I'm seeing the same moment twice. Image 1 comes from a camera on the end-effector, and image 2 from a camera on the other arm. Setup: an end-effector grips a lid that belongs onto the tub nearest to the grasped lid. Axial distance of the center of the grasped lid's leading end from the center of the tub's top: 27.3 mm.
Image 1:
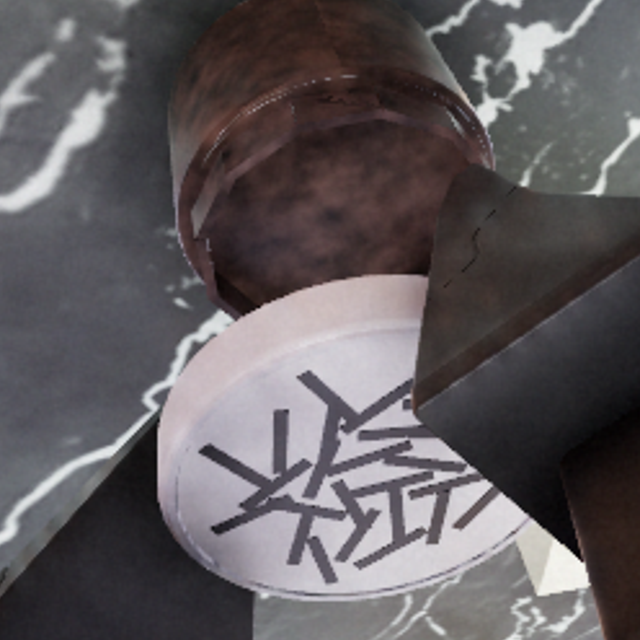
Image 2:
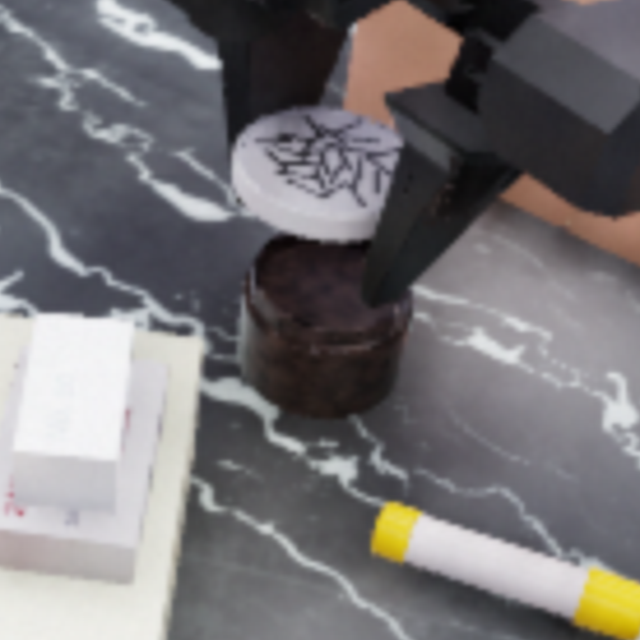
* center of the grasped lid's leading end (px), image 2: (325, 185)
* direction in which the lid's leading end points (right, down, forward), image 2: [-0.08, 0.75, 0.66]
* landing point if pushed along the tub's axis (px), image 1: (320, 270)
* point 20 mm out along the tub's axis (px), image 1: (387, 347)
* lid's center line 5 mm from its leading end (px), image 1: (371, 458)
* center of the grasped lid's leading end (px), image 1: (364, 424)
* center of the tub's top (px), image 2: (331, 276)
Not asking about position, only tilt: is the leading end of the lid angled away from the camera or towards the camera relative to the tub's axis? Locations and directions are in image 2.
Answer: towards
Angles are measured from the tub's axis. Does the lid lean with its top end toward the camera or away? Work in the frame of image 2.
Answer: away
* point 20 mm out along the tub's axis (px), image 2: (340, 219)
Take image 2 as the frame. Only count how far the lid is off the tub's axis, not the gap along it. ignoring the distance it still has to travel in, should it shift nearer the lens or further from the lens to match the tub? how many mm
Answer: nearer the lens, 4 mm
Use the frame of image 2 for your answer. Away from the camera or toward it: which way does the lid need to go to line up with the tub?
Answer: toward
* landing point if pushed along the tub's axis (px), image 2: (314, 263)
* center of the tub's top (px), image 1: (352, 240)
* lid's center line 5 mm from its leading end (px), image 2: (327, 169)
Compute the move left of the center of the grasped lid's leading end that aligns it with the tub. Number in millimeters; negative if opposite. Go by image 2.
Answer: -5
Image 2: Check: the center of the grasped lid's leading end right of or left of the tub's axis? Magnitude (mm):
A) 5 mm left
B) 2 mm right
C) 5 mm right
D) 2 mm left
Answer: A
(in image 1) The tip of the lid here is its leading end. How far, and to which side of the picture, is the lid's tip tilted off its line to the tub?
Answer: 4° to the right
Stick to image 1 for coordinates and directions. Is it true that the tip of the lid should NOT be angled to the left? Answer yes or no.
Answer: no
